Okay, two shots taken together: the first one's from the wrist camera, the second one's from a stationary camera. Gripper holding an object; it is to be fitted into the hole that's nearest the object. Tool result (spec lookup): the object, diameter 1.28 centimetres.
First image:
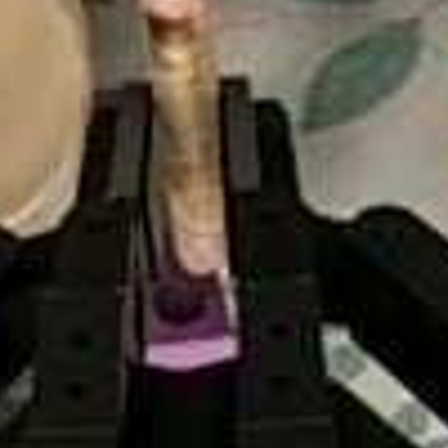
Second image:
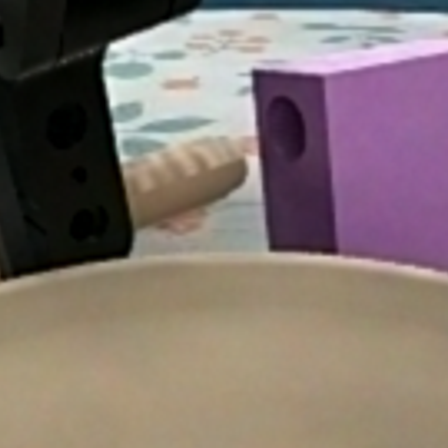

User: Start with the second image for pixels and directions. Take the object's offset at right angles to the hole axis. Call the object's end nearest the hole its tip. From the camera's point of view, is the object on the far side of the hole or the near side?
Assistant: The far side

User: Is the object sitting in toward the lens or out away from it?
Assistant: out

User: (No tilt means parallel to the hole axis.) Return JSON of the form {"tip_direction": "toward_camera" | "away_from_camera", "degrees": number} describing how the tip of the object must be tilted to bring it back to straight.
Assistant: {"tip_direction": "toward_camera", "degrees": 9}

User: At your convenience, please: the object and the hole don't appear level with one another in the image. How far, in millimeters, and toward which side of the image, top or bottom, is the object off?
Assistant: Toward the bottom, 3.9 mm

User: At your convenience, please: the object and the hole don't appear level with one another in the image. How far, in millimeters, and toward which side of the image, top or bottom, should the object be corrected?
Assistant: Toward the top, 3.9 mm

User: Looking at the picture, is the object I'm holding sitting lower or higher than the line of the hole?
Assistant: lower

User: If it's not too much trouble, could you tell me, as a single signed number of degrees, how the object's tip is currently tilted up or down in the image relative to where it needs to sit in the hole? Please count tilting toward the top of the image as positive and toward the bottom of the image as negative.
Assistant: +5°
